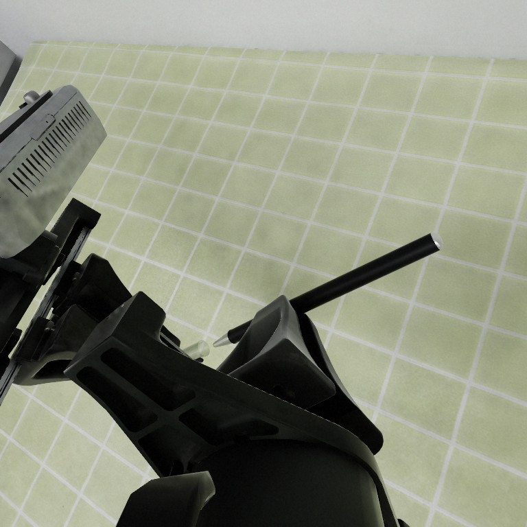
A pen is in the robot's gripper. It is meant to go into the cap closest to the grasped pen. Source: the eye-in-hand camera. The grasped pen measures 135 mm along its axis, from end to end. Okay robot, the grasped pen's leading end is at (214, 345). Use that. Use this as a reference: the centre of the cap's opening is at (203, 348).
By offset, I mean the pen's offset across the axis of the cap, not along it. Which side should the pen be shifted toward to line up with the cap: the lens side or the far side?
the lens side

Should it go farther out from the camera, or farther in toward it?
Farther in toward the camera, 8.0 mm.

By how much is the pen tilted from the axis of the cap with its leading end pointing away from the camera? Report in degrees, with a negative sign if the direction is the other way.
+5

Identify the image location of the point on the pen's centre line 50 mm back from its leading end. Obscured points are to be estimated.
(278, 315)

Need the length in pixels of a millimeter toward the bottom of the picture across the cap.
1.8

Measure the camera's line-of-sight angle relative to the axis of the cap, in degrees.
49°

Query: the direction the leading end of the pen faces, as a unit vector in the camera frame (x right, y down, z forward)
[-0.74, 0.43, 0.52]

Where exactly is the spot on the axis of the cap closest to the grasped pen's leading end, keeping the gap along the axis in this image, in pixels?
(205, 347)

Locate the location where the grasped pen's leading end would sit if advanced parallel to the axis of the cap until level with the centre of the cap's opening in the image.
(212, 346)

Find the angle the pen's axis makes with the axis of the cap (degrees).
5°
